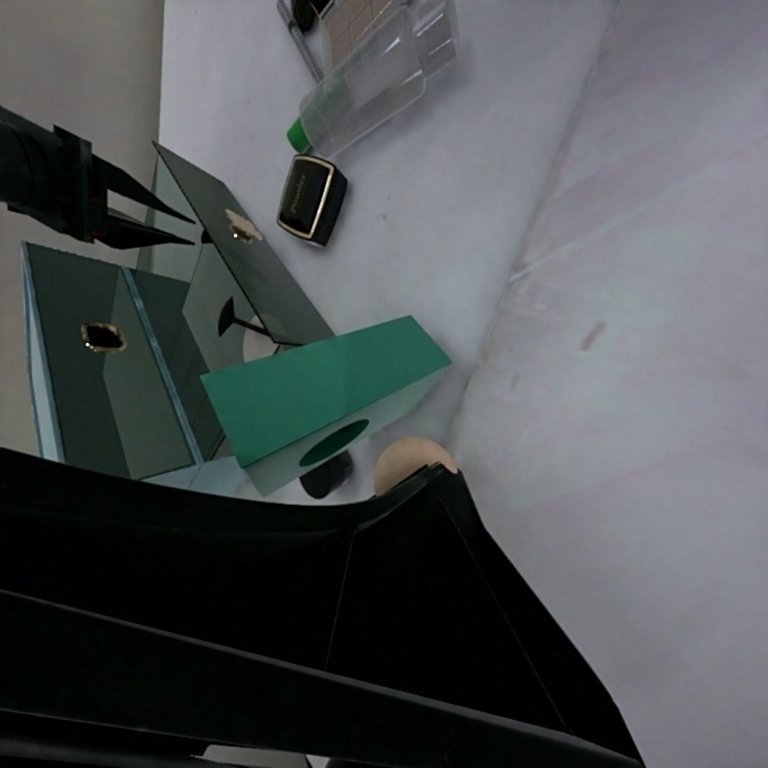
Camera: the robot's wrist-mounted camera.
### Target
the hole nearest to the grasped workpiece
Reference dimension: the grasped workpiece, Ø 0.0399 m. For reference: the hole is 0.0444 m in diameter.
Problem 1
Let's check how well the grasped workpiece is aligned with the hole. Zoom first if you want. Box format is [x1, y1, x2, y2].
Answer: [260, 290, 530, 560]
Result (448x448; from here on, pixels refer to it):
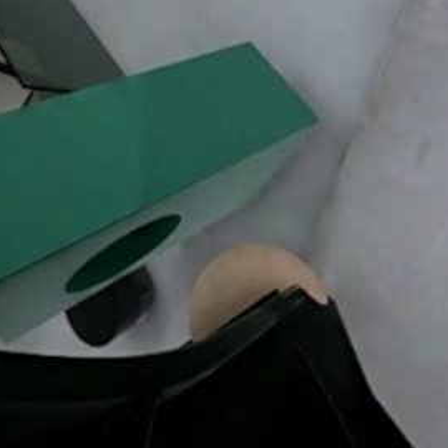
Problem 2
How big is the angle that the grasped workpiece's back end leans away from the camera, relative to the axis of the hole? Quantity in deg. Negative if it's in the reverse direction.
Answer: 1
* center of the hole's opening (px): (126, 253)
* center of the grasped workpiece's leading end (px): (219, 255)
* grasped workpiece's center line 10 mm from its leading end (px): (238, 284)
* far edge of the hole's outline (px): (137, 261)
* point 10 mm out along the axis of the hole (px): (142, 279)
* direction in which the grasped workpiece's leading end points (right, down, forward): [-0.54, -0.78, 0.30]
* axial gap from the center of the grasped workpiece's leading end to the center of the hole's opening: 19.8 mm
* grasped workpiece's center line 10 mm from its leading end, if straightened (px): (239, 283)
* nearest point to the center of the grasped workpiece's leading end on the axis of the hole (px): (157, 305)
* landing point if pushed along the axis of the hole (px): (183, 202)
